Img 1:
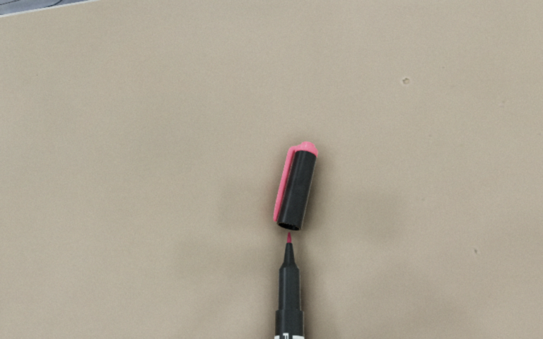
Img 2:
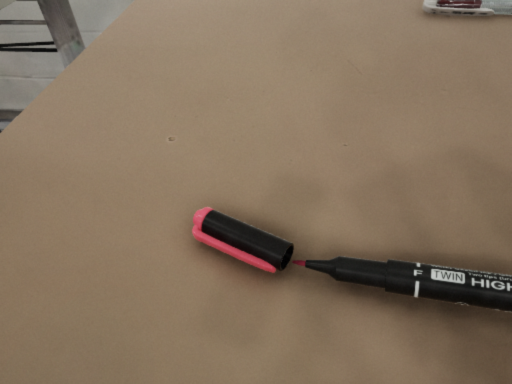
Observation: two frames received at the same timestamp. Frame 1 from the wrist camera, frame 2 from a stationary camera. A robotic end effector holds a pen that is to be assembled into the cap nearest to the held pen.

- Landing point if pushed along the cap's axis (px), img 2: [287, 259]
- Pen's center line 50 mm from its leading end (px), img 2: [452, 284]
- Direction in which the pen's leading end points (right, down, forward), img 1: [0.03, -0.85, 0.52]
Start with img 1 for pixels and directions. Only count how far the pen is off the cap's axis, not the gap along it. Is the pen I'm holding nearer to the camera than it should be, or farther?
It's farther than it should be.
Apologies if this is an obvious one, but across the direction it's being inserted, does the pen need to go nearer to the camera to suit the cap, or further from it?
nearer
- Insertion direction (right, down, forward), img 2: [-0.85, -0.33, 0.41]
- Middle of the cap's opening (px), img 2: [287, 257]
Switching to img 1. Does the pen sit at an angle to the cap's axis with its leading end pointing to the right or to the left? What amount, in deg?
Left, 12.5°
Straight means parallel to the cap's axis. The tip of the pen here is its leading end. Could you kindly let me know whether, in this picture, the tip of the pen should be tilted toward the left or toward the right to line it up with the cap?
The tip should be tilted toward the right.
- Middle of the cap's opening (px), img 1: [288, 226]
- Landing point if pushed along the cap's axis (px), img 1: [290, 228]
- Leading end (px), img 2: [292, 261]
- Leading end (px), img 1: [289, 232]
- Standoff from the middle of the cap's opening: 1.7 mm
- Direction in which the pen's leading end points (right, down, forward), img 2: [-0.93, -0.08, 0.36]
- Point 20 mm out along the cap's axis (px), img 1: [277, 275]
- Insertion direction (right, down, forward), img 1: [0.24, -0.90, 0.37]
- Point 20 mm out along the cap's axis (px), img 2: [341, 282]
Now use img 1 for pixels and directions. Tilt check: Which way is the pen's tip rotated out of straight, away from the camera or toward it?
The tip is rotated 9.5° away from the camera.
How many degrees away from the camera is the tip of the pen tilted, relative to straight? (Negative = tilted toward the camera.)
9.5°
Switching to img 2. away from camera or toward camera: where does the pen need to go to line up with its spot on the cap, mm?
toward camera, 2.0 mm
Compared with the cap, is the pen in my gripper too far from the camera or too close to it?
It's too far from the camera.
